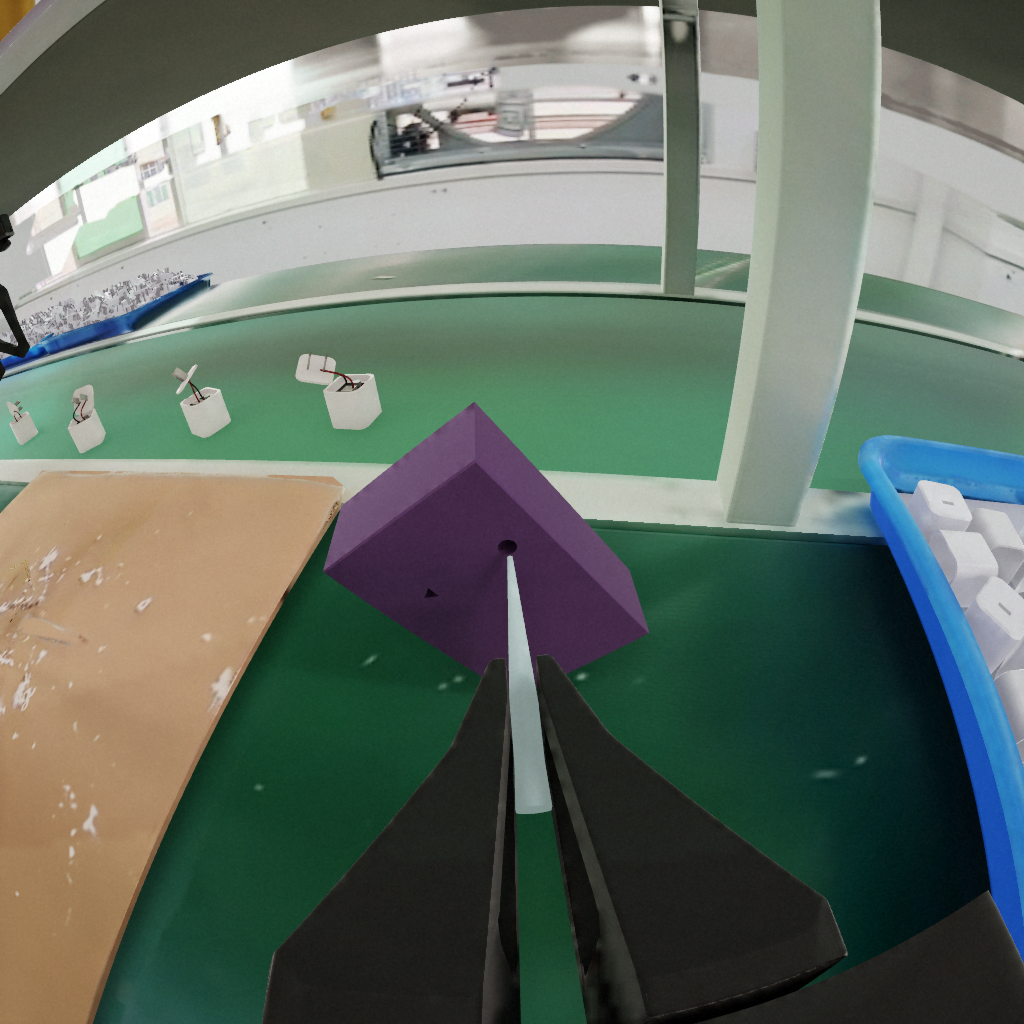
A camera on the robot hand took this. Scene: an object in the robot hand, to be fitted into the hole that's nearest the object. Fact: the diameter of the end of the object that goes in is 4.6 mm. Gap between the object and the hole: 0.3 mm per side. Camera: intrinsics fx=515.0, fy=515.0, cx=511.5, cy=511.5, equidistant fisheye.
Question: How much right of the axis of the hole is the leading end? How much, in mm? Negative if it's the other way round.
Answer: 0.4
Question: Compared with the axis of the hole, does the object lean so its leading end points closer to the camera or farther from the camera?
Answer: closer
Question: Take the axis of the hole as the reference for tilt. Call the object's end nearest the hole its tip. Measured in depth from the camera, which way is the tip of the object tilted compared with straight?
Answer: Toward the camera
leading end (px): (510, 557)
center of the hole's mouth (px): (507, 547)
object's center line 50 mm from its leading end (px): (527, 741)
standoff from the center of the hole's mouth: 3.5 mm
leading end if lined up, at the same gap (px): (508, 556)
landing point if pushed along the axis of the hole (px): (509, 548)
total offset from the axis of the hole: 0.6 mm
